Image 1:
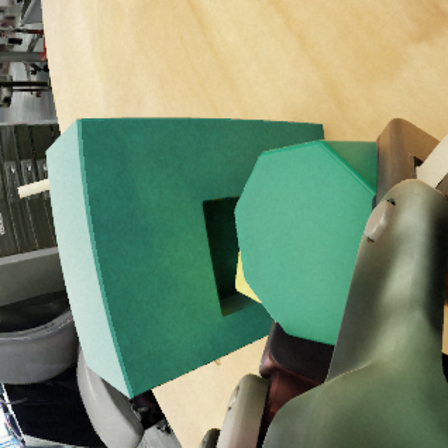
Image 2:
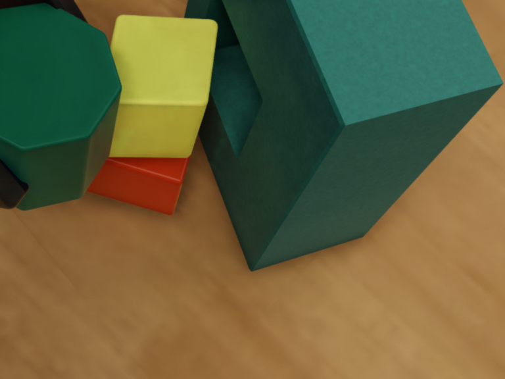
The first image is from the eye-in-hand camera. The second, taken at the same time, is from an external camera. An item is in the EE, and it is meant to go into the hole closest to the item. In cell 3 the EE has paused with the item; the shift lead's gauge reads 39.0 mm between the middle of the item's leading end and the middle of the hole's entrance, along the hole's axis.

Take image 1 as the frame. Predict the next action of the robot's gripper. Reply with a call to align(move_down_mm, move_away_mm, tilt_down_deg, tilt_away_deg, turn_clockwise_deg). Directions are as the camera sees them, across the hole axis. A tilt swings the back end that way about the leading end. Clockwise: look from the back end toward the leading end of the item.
align(4.6, 20.4, -2, 2, 0)
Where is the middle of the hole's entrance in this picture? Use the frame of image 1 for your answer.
(255, 248)
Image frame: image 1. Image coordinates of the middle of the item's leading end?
(296, 230)
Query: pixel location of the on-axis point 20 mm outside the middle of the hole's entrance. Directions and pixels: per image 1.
(296, 247)
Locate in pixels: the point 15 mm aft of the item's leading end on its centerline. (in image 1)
(344, 230)
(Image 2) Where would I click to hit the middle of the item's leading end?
(108, 97)
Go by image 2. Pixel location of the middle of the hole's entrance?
(226, 75)
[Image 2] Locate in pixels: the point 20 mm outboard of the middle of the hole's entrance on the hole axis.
(161, 91)
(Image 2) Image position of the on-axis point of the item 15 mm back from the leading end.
(50, 107)
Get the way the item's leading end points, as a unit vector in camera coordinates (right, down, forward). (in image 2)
[0.92, -0.21, 0.32]
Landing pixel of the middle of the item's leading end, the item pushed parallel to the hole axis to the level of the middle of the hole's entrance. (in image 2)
(248, 64)
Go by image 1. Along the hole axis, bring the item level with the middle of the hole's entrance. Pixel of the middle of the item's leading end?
(207, 236)
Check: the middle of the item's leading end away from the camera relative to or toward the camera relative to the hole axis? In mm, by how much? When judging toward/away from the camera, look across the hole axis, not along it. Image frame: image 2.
20.8 mm toward
